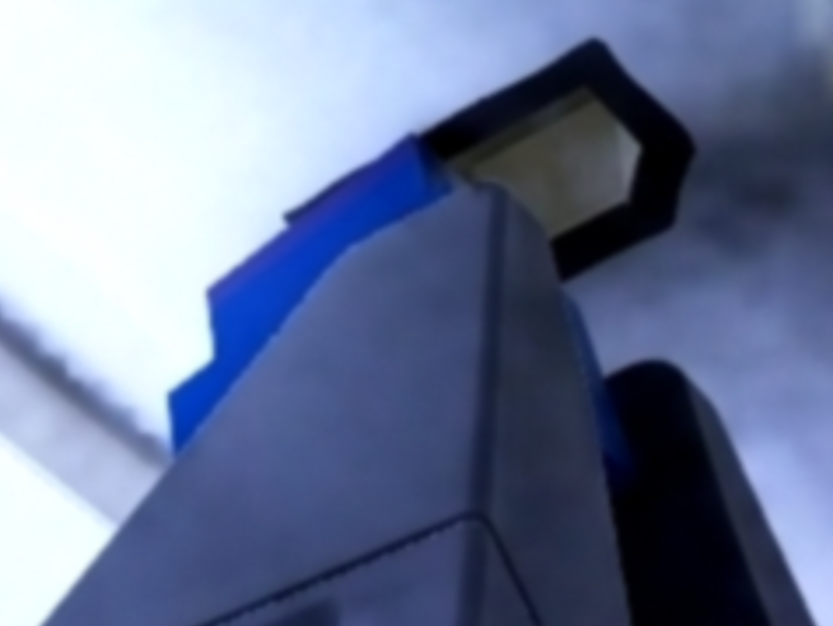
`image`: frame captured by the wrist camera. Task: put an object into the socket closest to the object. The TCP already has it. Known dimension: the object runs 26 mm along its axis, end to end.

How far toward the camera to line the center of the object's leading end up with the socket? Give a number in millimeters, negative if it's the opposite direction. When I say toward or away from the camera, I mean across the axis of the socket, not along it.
+1
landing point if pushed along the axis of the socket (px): [349, 215]
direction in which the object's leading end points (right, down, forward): [-0.06, -0.54, 0.84]
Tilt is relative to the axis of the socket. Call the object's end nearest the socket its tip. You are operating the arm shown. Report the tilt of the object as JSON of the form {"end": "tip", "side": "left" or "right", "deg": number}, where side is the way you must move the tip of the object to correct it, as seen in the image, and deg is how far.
{"end": "tip", "side": "right", "deg": 9}
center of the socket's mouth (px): [504, 203]
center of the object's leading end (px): [348, 250]
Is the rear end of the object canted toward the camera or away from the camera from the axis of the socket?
toward
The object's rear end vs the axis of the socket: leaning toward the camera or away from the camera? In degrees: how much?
toward, 8 deg
